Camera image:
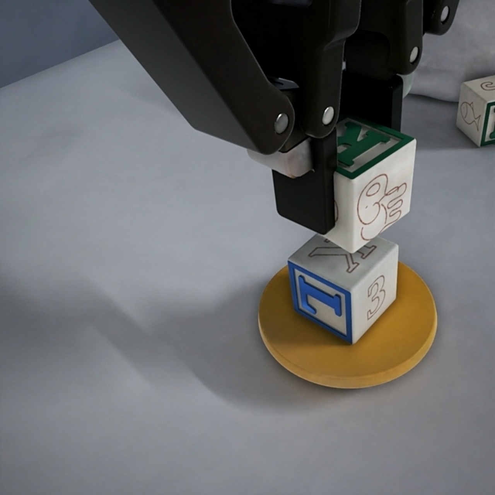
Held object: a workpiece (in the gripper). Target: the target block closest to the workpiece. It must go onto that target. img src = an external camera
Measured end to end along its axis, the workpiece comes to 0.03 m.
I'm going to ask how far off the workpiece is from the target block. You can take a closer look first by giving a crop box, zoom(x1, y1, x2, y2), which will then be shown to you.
zoom(250, 160, 460, 370)
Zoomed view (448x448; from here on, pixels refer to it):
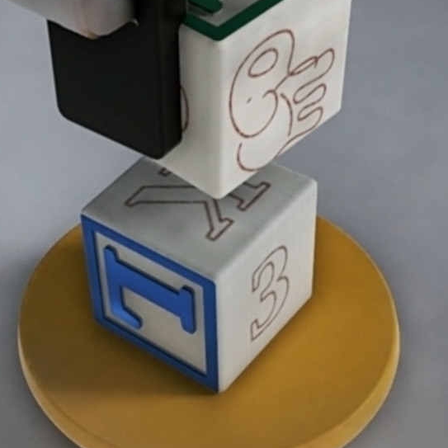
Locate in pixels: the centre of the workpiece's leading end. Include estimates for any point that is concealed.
(212, 117)
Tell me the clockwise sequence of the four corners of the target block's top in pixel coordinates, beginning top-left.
(75, 209), (179, 119), (321, 178), (217, 282)
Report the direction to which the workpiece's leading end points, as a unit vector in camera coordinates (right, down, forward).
[0.13, 0.73, 0.67]
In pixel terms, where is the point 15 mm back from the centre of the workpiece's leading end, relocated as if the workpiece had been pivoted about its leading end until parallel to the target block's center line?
(210, 43)
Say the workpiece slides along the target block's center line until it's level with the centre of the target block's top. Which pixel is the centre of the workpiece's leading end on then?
(214, 181)
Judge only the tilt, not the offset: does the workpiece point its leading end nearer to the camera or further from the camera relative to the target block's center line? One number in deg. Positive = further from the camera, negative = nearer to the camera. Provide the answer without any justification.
+1
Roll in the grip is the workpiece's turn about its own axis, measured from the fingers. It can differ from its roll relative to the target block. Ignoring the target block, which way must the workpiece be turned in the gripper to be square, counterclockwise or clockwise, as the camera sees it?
It must be turned counterclockwise in the gripper.
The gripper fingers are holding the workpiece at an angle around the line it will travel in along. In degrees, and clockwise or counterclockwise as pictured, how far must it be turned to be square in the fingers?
7 degrees, counterclockwise
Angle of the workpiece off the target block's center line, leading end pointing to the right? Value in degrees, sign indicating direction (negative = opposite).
-1
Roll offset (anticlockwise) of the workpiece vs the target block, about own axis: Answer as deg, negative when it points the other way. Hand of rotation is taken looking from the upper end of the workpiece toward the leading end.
-7
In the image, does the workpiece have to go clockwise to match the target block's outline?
No.
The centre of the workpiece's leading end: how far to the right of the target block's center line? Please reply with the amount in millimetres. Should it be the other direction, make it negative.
+3.0
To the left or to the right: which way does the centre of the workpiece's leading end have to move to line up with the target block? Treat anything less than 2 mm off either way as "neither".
left
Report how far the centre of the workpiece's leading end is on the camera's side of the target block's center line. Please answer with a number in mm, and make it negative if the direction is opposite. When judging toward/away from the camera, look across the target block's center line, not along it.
-3.3
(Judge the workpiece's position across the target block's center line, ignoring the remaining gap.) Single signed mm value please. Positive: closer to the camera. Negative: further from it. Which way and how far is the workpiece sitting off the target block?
-3.3
